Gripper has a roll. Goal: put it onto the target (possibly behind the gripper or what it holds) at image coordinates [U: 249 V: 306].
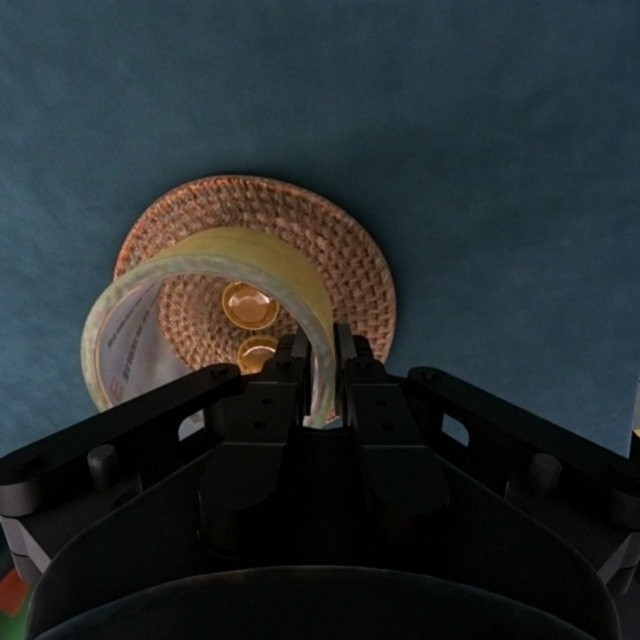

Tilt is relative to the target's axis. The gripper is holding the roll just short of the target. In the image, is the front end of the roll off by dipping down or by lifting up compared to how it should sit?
down
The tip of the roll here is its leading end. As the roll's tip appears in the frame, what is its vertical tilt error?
Tip tilted down
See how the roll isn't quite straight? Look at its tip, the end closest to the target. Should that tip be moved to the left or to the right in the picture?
Right
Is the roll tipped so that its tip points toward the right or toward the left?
Its tip points toward the left.
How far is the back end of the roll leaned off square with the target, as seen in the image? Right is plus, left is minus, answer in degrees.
4°
